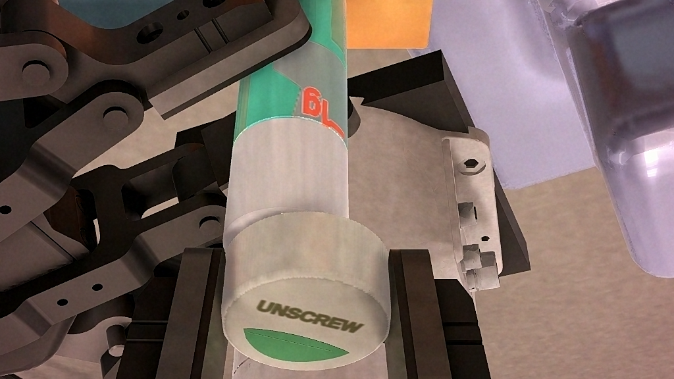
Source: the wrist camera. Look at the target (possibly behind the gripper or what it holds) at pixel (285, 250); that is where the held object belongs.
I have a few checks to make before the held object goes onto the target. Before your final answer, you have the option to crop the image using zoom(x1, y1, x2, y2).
zoom(190, 109, 460, 379)
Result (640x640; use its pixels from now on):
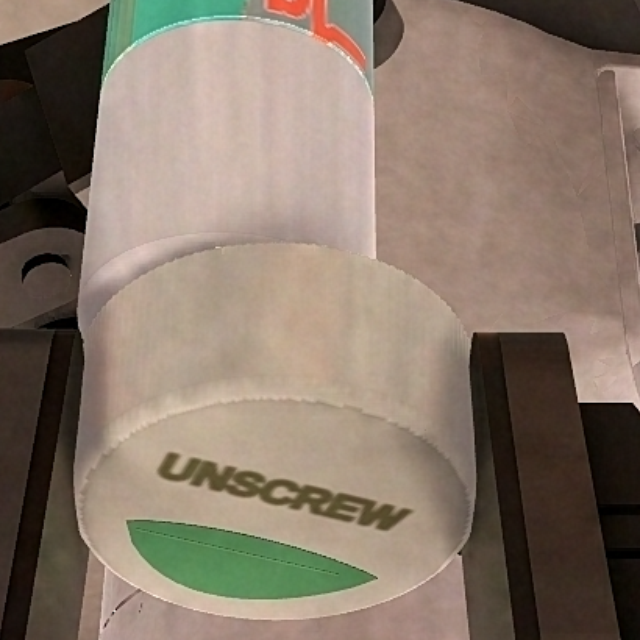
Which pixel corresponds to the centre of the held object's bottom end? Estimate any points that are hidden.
[277, 372]
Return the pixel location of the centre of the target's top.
[226, 334]
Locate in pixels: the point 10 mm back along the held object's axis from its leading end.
[276, 474]
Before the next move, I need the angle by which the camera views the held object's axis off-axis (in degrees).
52°
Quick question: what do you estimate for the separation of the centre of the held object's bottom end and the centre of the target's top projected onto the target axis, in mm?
3.5 mm
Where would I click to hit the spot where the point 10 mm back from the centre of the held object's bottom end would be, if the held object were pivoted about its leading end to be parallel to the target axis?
[274, 481]
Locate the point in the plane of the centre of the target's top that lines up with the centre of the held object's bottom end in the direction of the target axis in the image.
[279, 336]
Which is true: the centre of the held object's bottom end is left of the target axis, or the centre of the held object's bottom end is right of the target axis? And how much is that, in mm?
right, 4.3 mm
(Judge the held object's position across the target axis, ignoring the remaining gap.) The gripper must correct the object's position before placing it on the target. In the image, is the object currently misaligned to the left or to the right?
To the right
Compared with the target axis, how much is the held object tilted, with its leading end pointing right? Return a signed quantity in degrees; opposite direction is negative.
-1
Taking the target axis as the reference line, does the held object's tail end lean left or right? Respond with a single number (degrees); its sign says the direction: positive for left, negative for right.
-1
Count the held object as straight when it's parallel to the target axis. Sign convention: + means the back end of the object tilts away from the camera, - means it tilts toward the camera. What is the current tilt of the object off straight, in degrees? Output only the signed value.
-5
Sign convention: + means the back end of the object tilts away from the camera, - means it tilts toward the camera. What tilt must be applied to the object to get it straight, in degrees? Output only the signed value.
+5
